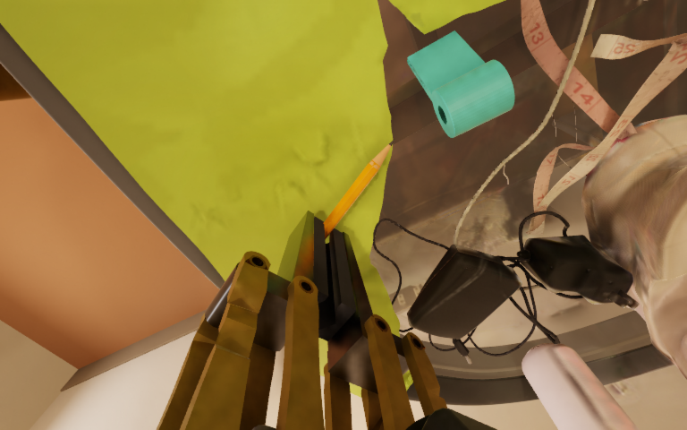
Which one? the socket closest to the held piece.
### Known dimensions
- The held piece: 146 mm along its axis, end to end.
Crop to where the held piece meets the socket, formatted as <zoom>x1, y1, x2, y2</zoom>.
<zoom>320, 80, 480, 240</zoom>
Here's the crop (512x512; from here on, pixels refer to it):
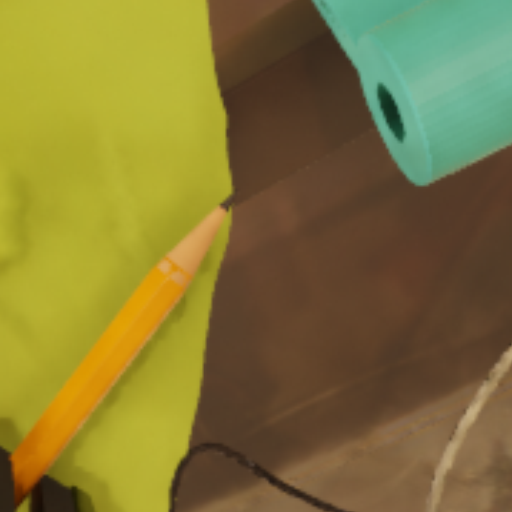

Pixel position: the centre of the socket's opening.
(390, 112)

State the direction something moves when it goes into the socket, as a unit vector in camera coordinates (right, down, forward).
[0.89, -0.41, -0.21]

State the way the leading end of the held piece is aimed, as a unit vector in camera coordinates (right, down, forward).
[0.59, -0.76, -0.28]

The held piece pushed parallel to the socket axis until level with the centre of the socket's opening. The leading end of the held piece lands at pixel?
(391, 112)

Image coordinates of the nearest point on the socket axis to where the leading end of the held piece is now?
(237, 190)

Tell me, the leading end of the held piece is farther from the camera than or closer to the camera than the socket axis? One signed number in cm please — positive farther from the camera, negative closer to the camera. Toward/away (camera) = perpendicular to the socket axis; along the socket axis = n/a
-0.04

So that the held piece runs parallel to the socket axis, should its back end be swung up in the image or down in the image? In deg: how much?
Up, 27°

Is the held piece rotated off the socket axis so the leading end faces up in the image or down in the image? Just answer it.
Up

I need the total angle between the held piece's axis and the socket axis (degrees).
27°
